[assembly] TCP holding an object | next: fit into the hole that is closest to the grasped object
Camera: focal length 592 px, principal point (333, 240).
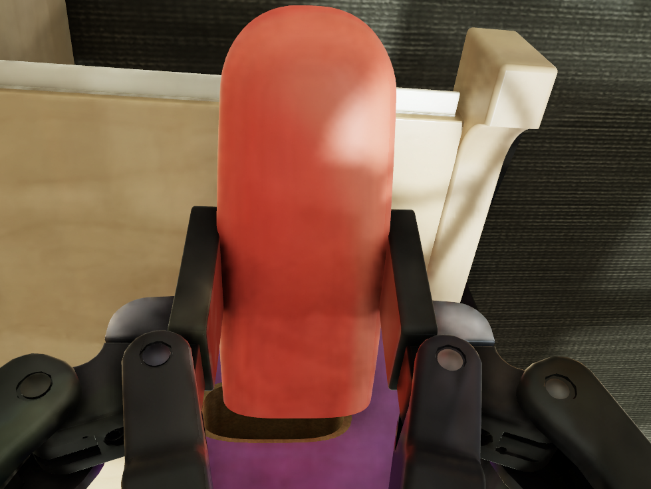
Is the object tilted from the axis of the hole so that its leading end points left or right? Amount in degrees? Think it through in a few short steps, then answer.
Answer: Leading end at (297, 390)
50 mm back along its center line: (302, 254)
If it were straight, that would be at (307, 252)
The difference has a component of 4.6 px left
At about 4.21 px/mm, that's 4.6 / 4.21 = 1.1 mm
Its rear end leans asin(1.1 / 50) = 1° that way, so its leading end points right
Final answer: right, 1°
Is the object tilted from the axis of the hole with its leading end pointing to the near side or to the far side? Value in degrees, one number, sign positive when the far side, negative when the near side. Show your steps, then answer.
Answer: If it were straight, the object would be seen about 40° from end-on
It's seen about 39° from end-on
Its rear end leans 40 - 39 = 1° to the near side, so its leading end points to the far side
Final answer: 1
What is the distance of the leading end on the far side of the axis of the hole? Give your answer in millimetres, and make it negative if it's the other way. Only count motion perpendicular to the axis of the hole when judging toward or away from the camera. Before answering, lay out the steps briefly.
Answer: Leading end at (297, 390), hole at (273, 409)
Gap along the axis ≈ 15.8 mm
Pushed straight in, it lands at (295, 424)
Its miss has a component of 14.4 px to the near side
Scale that way ≈ 2.72 px/mm
Offset = 14.4 / 2.72 = 5.3 mm
Final answer: -5.3
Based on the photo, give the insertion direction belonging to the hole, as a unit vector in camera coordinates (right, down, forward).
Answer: [-0.08, 0.81, 0.59]
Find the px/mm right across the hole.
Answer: 3.2
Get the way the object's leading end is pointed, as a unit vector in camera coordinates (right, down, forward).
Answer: [-0.06, 0.80, 0.60]
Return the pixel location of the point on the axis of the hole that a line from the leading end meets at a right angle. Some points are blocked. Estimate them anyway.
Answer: (274, 375)
